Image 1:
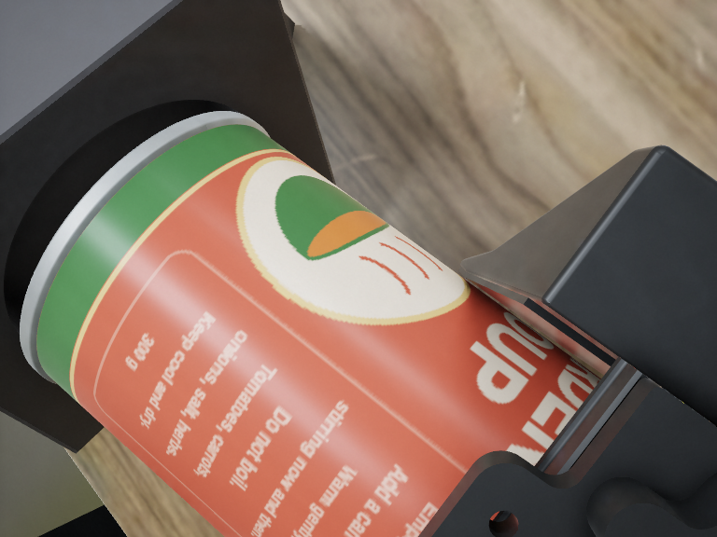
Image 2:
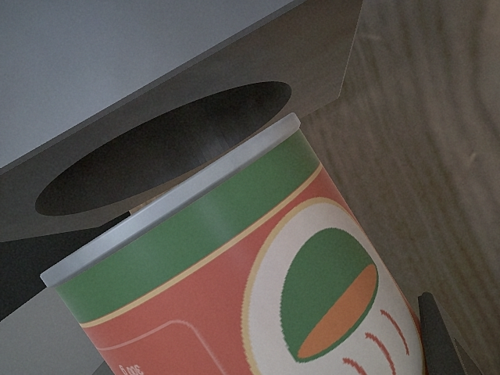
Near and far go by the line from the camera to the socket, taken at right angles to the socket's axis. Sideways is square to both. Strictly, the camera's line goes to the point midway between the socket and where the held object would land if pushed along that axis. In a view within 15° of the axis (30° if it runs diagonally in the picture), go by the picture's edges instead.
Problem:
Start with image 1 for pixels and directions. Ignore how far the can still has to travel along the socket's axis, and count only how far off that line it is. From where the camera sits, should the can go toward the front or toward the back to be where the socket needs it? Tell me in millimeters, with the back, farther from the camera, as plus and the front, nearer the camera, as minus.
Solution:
+7.8 mm
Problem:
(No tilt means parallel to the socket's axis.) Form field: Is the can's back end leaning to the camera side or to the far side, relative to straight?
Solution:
The back end leans 10° to the far side.
